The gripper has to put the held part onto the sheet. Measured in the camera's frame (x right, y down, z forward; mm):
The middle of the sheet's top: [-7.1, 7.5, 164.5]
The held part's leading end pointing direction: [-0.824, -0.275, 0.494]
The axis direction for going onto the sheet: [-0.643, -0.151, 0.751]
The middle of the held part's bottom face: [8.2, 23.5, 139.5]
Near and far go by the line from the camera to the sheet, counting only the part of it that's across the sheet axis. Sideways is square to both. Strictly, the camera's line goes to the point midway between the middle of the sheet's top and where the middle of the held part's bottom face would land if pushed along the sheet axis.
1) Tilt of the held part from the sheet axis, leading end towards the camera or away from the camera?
Towards
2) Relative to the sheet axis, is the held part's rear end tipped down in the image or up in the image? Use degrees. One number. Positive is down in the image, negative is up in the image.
+2
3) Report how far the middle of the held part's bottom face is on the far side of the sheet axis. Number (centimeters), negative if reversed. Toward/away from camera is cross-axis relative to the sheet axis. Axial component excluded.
-0.08
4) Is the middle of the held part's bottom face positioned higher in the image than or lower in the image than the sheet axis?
Lower
